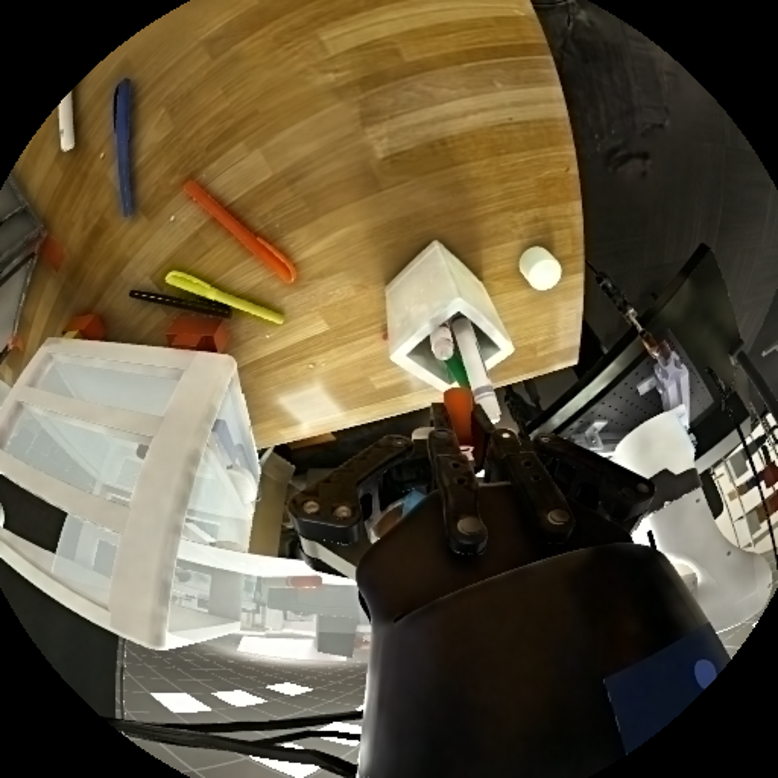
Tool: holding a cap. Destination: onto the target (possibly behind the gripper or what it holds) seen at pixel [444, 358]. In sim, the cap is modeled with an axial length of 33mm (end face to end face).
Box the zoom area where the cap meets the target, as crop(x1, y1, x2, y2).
crop(340, 300, 500, 460)
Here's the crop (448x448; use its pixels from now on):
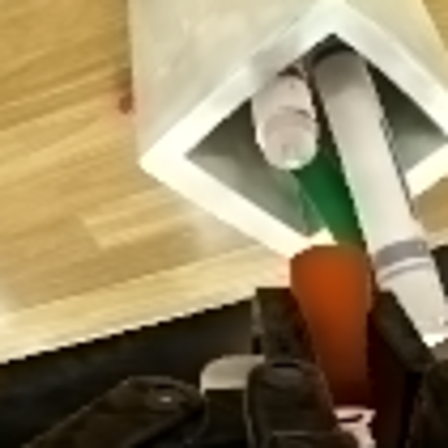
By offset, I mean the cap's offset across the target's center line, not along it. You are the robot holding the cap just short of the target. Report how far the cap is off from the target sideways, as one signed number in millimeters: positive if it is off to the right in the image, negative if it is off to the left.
+2.5 mm
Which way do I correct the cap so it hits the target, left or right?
left
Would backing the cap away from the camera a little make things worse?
Yes
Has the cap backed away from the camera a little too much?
Yes
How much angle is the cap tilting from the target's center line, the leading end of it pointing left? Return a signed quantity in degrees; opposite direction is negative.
-7
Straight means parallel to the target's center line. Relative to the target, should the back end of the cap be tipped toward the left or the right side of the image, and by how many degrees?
Toward the right side, 7 degrees
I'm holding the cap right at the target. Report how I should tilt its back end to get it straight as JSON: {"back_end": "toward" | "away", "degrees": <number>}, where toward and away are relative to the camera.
{"back_end": "toward", "degrees": 12}
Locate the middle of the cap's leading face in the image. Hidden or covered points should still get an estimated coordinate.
(328, 260)
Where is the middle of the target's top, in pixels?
(293, 163)
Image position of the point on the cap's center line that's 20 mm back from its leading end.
(336, 354)
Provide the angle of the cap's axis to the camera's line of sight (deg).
64
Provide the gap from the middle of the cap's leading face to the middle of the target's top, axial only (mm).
26.7
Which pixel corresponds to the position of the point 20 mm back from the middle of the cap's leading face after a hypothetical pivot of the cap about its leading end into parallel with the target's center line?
(346, 342)
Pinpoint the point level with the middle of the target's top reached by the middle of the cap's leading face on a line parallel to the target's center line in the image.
(306, 168)
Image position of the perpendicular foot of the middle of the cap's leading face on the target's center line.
(314, 255)
